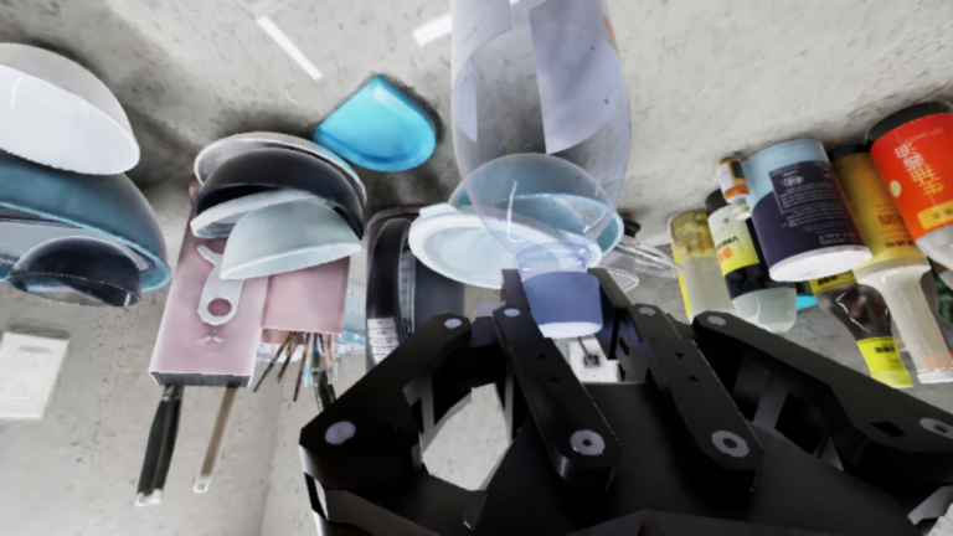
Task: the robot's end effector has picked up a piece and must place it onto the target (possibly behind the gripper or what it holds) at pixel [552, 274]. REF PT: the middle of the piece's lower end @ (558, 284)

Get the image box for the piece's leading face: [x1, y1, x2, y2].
[520, 270, 598, 295]
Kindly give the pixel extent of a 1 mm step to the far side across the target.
0.9
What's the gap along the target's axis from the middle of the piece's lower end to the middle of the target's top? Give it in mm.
3.6 mm
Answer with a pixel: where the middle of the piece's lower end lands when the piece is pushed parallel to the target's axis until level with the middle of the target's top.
(557, 275)
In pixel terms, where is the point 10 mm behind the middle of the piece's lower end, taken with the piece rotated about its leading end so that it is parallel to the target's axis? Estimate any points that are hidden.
(561, 308)
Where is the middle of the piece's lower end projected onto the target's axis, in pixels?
(553, 282)
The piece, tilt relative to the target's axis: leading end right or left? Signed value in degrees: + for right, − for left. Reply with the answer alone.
1.0
